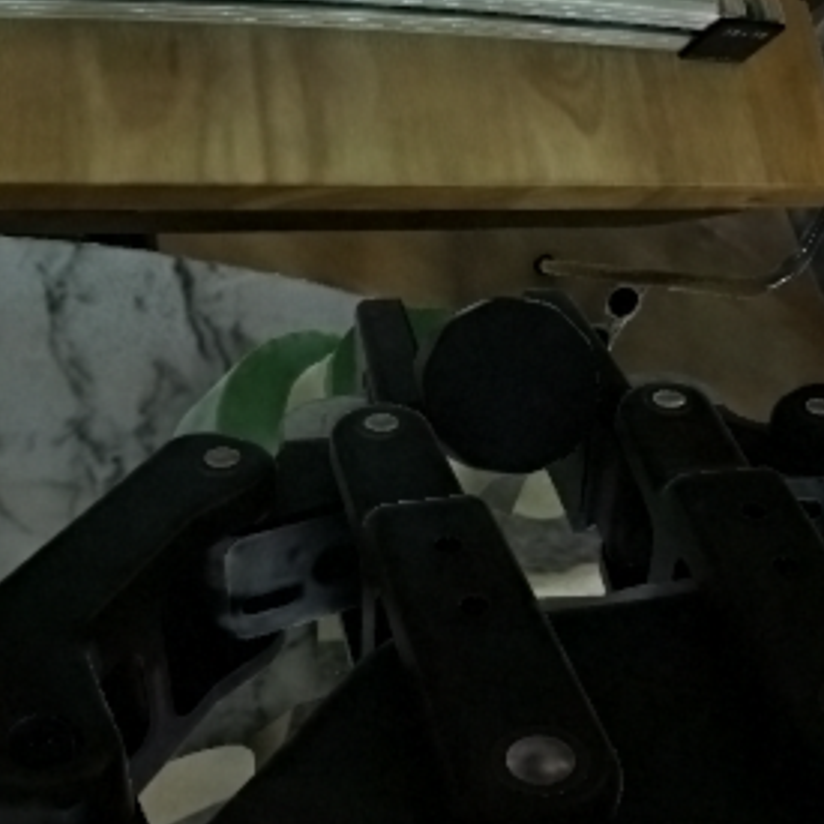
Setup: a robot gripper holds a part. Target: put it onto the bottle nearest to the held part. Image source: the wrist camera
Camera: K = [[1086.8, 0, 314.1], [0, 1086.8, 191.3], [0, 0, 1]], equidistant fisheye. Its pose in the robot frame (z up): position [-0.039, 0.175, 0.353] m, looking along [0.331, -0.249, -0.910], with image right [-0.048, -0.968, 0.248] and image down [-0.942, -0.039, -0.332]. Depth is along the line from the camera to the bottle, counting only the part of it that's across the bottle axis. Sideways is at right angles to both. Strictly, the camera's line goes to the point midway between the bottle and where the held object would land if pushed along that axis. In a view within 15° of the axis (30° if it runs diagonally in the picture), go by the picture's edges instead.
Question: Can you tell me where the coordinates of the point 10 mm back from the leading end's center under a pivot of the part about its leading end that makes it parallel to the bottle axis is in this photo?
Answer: (521, 372)
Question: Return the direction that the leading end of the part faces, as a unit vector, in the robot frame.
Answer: [0.18, -0.23, -0.96]
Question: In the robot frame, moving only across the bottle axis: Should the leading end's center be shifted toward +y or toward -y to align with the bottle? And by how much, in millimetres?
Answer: -y, 5.6 mm
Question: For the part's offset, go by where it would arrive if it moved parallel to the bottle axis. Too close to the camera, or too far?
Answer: Too close.
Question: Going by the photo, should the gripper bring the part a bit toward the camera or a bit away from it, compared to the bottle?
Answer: A bit away from the camera, 8.7 mm.
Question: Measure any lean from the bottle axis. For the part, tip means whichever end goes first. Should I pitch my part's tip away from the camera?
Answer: No.
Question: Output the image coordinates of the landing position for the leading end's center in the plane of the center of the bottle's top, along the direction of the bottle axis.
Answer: (409, 421)
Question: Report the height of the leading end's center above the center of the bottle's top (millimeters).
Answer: 33.8 mm
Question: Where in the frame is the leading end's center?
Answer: (490, 386)
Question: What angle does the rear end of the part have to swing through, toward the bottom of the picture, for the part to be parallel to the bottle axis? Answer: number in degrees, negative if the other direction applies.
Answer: -4
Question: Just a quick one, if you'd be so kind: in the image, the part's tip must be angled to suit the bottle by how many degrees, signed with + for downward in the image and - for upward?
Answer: +4°
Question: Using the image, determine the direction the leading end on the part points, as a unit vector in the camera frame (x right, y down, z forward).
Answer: [-0.02, 0.16, 0.99]
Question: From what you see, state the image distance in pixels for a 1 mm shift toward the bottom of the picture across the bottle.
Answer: 5.9
